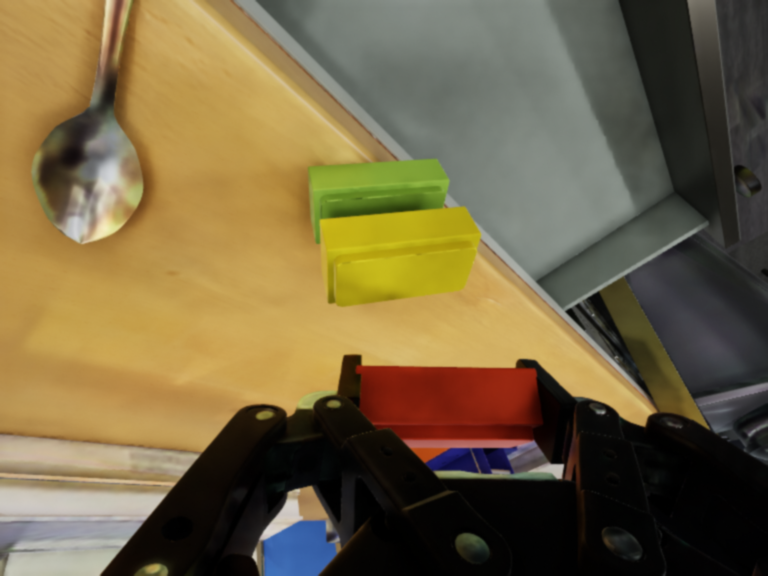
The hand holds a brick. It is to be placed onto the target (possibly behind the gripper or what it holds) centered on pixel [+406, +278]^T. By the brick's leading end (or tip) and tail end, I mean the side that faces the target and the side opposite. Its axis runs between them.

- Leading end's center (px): (438, 378)
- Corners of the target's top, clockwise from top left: (335, 263), (479, 247), (464, 290), (335, 308)
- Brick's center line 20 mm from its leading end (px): (442, 432)
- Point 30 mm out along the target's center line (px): (428, 337)
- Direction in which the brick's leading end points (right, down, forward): [0.00, -0.89, 0.45]
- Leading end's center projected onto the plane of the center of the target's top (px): (410, 300)
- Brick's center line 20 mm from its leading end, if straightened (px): (457, 427)
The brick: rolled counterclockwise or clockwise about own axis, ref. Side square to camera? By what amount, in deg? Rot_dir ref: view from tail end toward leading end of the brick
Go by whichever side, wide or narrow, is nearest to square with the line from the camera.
Clockwise, 12°
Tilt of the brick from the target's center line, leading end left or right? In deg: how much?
Right, 17°
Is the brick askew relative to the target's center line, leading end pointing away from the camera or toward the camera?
Toward
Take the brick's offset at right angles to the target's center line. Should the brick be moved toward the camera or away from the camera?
toward the camera
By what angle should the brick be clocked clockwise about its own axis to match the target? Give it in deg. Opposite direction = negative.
2
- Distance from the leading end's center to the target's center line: 1.6 cm
